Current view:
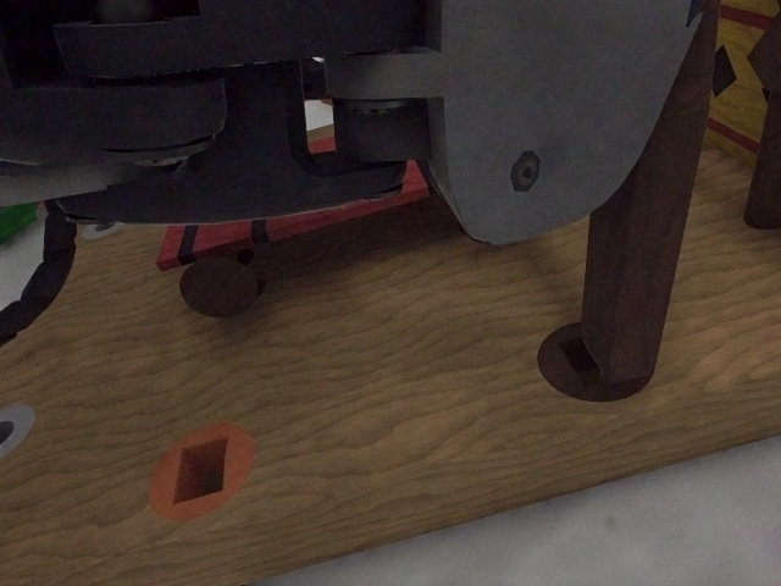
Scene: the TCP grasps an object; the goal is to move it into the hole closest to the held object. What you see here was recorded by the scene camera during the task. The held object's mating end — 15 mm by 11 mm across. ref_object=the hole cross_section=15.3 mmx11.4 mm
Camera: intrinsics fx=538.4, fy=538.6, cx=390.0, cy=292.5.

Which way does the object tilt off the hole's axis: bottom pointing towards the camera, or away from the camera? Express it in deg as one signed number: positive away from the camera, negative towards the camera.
-2
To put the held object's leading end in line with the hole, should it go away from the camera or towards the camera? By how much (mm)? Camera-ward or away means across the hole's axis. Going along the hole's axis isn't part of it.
away, 6.5 mm
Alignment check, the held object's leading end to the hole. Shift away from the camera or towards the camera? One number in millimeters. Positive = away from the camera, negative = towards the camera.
6.5
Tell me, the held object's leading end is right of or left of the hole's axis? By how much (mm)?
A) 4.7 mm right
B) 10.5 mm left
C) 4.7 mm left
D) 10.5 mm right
A
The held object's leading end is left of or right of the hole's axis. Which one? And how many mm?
right, 4.7 mm
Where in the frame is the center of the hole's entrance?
[594, 358]
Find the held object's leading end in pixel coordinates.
[614, 360]
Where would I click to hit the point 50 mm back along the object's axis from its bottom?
[642, 164]
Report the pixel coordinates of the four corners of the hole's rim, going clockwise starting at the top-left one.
[559, 344], [602, 332], [632, 374], [585, 387]
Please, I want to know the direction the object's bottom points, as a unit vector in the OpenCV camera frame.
[0.15, 0.78, 0.61]
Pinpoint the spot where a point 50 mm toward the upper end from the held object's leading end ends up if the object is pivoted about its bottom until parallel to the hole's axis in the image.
[625, 168]
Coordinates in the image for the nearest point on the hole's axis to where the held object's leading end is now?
[594, 339]
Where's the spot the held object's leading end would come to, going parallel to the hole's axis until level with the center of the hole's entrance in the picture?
[613, 379]
